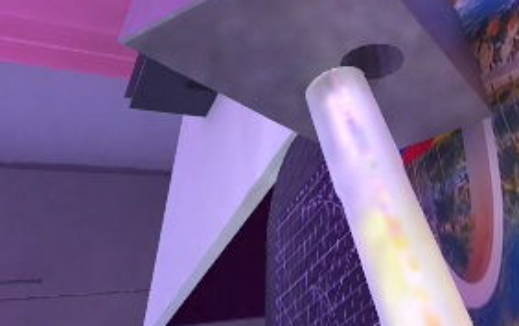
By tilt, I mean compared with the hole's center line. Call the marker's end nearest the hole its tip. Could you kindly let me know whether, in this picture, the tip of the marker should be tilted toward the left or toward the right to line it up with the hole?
The tip should be tilted toward the right.

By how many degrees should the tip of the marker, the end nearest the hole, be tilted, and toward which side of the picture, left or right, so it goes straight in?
15° to the right

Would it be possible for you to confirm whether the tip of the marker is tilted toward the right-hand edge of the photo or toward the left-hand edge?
It is tilted toward the left-hand edge.

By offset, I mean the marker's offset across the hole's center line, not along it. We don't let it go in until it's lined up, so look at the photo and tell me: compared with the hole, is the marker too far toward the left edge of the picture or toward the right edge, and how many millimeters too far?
Toward the left edge, 9.2 mm

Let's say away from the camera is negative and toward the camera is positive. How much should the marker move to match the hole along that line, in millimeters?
+2.8 mm

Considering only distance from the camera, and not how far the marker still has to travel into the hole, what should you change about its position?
Move it closer to the camera

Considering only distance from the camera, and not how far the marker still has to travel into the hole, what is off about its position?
It is too far from the camera

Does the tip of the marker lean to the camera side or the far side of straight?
It leans to the far side, by 2°.
